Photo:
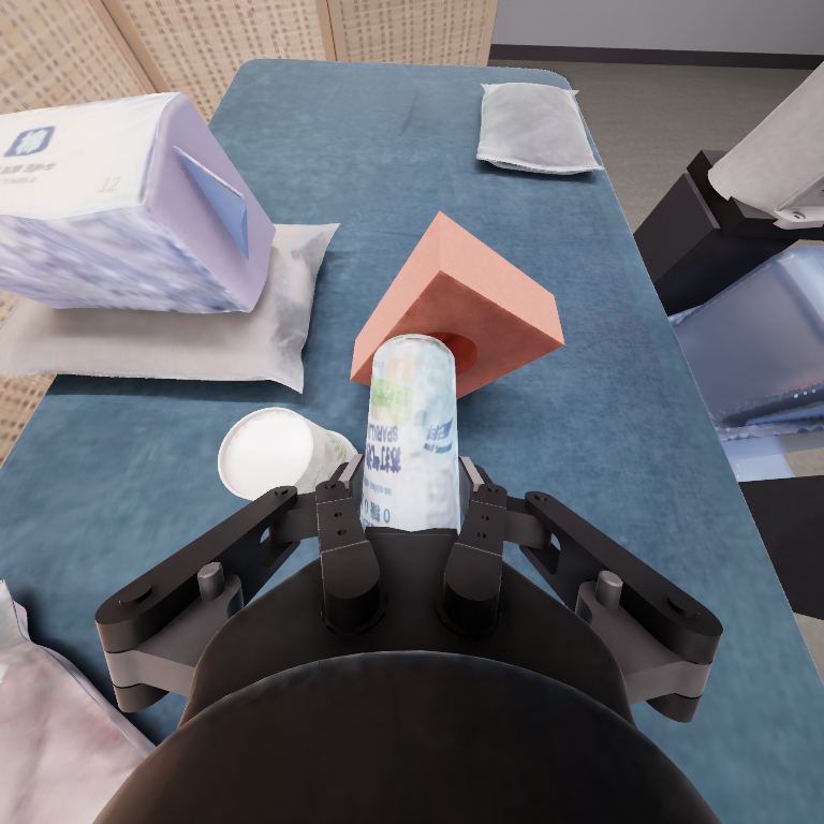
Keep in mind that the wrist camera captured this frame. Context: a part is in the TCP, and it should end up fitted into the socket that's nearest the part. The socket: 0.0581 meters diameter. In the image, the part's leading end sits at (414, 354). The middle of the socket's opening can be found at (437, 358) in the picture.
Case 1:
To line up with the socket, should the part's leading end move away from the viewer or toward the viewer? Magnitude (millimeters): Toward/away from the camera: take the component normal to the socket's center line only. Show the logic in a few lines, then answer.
Leading end at (414, 354), socket at (437, 358)
Gap along the axis ≈ 1.2 mm
Pushed straight in, it lands at (414, 353)
Its miss has a component of 5.6 px toward the viewer
Scale that way ≈ 0.81 px/mm
Offset = 5.6 / 0.81 = 6.9 mm
=> 6.9 mm away
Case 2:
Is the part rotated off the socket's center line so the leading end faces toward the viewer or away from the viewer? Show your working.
Leading end at (414, 354)
50 mm back along its center line: (412, 424)
If it were straight, that would be at (412, 423)
The difference has a component of 1.1 px away from the viewer
At about 0.51 px/mm, that's 1.1 / 0.51 = 2.2 mm
Its back end leans asin(2.2 / 50) = 3° that way, so its leading end points toward the viewer
=> Toward
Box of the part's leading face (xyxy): [378, 333, 450, 371]
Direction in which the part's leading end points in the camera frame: [0.03, -0.95, 0.32]
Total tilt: 2°
